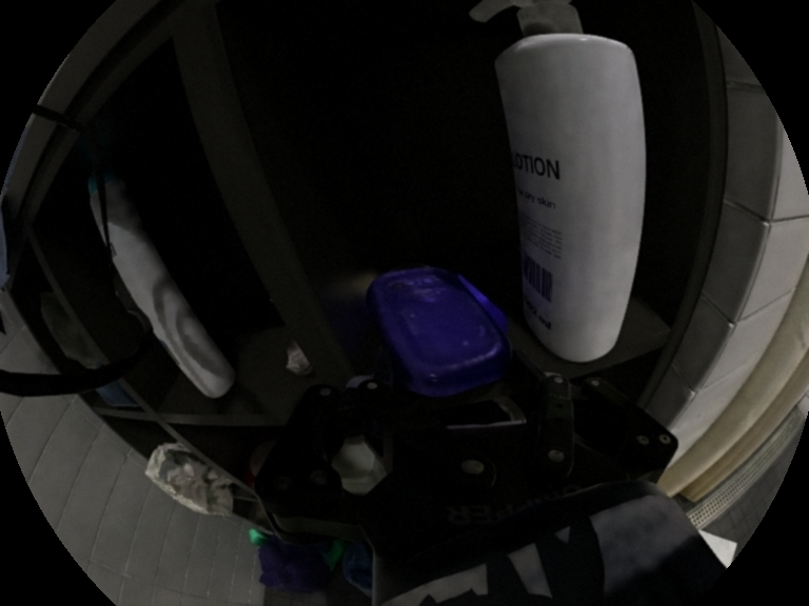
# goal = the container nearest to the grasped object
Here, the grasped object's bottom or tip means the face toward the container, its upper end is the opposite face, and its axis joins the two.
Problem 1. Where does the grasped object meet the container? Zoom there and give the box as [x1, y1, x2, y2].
[210, 160, 600, 550]
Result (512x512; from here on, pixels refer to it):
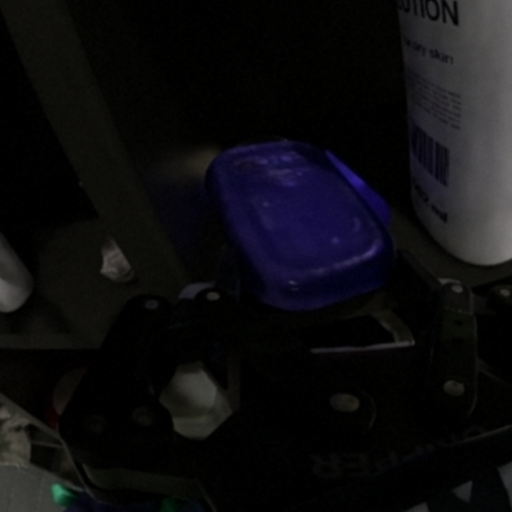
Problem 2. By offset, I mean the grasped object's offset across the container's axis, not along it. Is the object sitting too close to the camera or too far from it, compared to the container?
Too close
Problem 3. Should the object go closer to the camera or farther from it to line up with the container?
Farther
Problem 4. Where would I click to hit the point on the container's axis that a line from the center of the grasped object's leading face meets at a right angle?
(296, 175)
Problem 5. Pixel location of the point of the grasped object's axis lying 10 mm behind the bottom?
(294, 197)
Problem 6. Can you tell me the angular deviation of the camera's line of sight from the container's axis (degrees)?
53.4°
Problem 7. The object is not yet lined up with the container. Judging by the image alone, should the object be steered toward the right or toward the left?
Toward the right
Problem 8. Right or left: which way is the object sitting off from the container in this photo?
left
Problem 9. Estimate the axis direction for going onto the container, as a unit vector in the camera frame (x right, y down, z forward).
[0.24, 0.80, 0.55]
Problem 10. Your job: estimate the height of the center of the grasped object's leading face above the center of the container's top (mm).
15 mm
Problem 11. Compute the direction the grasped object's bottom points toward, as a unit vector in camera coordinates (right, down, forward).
[-0.03, 0.79, 0.61]
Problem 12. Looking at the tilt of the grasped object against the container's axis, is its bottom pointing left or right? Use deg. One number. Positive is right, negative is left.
-15.7
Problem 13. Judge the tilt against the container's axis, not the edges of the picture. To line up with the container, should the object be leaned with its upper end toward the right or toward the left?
Its upper end should be leaned toward the left.
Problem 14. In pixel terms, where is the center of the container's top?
(300, 195)
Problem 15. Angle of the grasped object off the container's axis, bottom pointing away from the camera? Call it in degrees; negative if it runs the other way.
+3.5
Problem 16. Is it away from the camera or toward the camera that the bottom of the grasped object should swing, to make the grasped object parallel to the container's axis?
toward
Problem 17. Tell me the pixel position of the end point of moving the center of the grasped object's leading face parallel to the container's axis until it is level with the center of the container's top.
(297, 234)
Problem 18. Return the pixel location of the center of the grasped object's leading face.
(292, 213)
